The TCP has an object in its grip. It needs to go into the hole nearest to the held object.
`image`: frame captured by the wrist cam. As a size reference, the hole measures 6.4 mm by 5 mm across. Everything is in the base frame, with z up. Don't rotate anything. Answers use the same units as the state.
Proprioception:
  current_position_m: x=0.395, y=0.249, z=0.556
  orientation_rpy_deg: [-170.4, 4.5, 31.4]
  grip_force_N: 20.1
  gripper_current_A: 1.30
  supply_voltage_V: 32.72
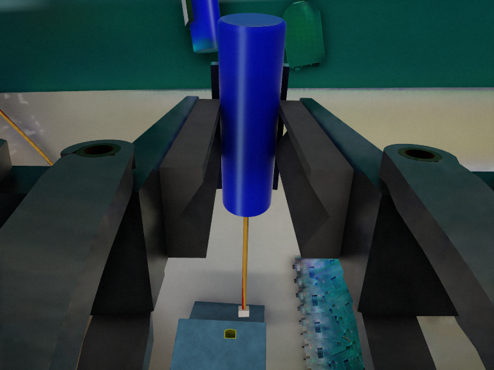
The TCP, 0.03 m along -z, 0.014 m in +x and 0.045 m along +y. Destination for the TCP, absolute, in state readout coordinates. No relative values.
x=0.409, y=0.294, z=0.526
